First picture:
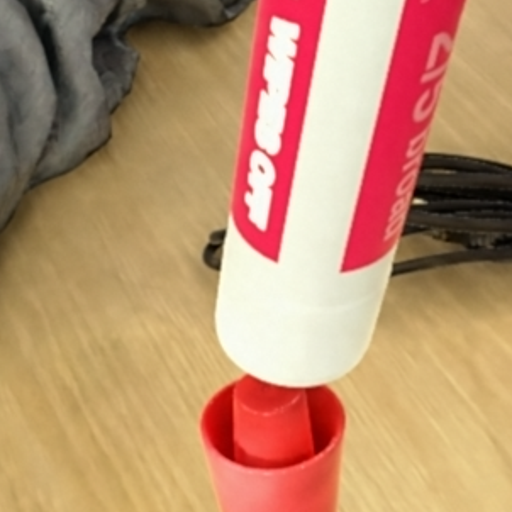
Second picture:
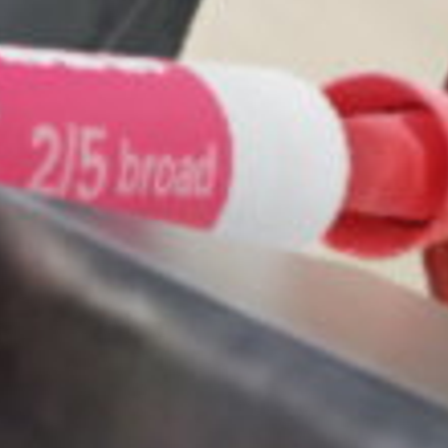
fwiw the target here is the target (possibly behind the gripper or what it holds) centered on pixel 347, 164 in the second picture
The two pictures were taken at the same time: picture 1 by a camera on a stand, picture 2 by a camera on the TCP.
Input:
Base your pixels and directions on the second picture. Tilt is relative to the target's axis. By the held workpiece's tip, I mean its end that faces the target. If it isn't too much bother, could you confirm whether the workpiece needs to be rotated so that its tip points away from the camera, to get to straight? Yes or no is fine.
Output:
Yes
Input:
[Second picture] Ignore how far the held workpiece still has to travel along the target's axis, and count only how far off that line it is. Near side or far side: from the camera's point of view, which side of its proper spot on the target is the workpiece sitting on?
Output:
Far side
